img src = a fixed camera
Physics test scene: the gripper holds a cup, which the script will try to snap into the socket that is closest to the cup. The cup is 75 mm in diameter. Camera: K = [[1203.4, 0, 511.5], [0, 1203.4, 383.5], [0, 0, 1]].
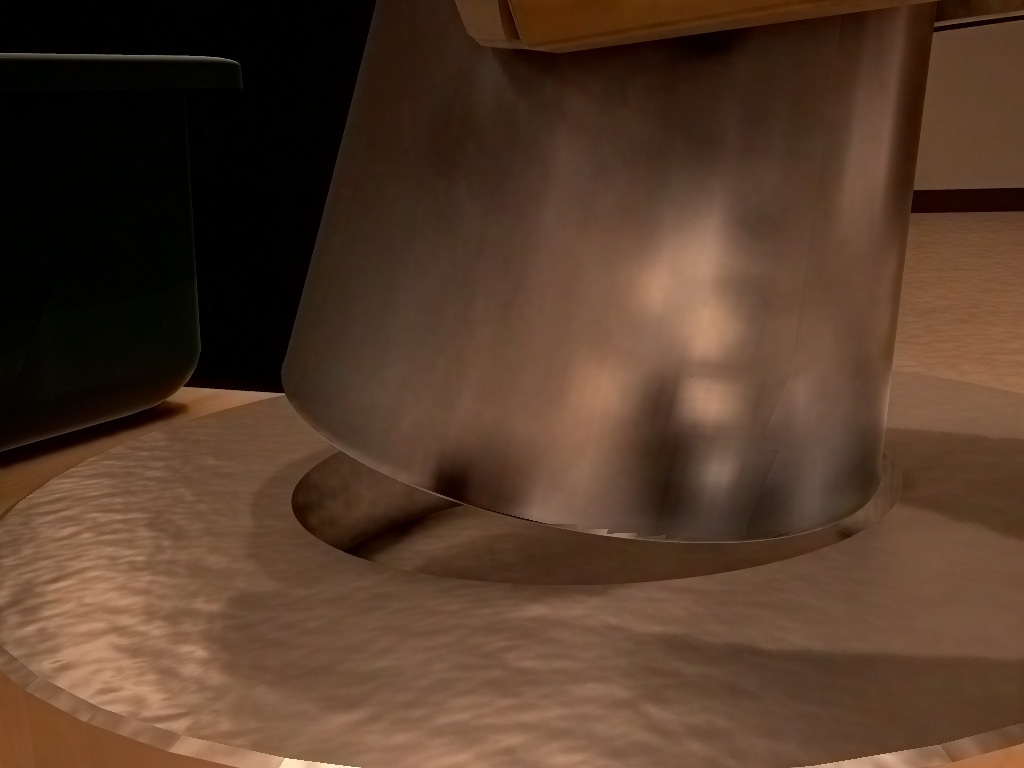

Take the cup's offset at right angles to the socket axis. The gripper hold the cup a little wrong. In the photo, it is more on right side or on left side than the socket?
Left side
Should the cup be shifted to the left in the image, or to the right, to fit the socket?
It should be shifted to the right.
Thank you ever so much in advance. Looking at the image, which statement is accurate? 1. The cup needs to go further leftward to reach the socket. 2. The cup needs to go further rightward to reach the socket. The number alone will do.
2
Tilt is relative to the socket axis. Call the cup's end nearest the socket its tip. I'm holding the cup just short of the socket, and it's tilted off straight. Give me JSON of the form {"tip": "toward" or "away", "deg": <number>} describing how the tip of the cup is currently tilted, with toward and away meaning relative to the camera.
{"tip": "away", "deg": 5}
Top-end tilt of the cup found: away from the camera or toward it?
The top end is tilted 5° toward the camera.
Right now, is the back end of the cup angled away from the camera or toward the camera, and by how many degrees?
Toward the camera, 5 degrees
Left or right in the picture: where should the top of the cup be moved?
Left
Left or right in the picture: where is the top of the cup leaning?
Right
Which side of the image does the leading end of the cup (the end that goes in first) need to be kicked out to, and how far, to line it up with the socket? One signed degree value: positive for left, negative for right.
-12°
